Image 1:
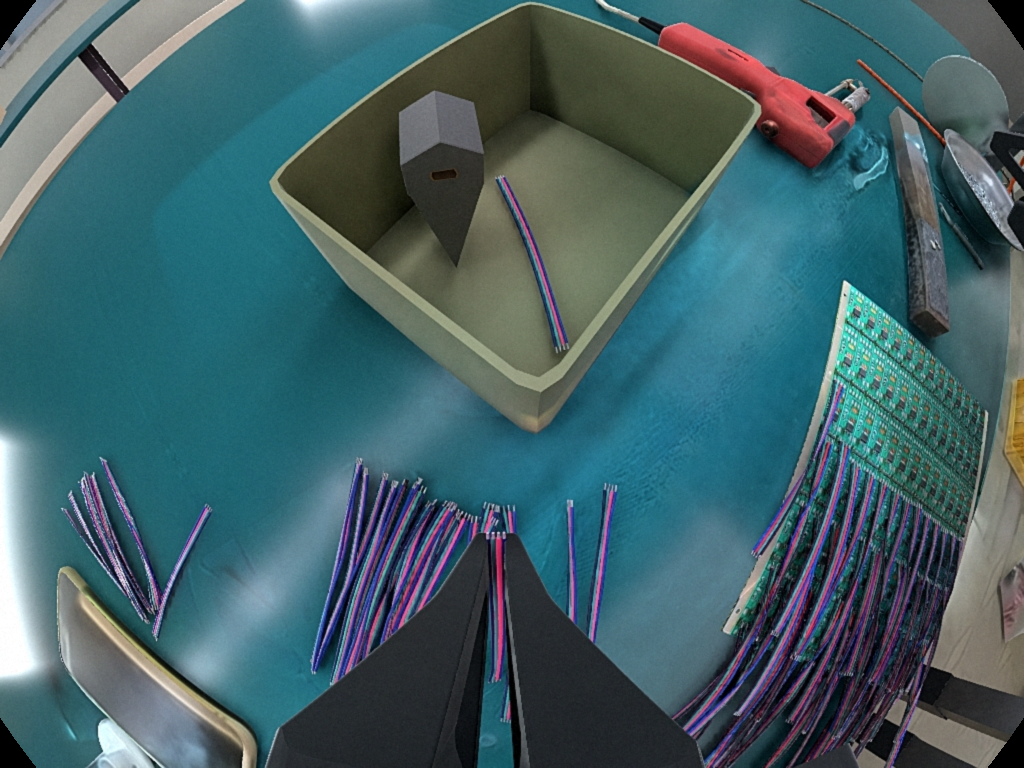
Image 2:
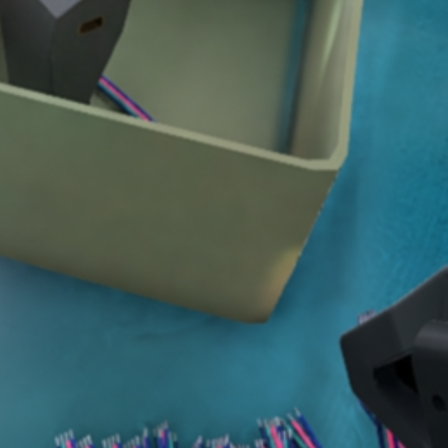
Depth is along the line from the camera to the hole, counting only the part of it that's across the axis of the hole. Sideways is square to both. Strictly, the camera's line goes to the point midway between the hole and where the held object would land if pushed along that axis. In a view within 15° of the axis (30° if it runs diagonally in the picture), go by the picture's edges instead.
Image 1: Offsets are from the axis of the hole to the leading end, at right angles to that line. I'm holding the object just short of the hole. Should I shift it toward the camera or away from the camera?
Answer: I should shift it away from the camera.
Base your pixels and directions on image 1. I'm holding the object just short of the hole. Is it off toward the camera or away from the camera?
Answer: It's off toward the camera.
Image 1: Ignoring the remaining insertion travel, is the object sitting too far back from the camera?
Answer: No.
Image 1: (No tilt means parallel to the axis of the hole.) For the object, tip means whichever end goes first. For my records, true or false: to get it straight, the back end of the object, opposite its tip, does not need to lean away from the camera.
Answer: True
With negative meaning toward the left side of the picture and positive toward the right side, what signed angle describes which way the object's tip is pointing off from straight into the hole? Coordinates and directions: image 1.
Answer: +7°
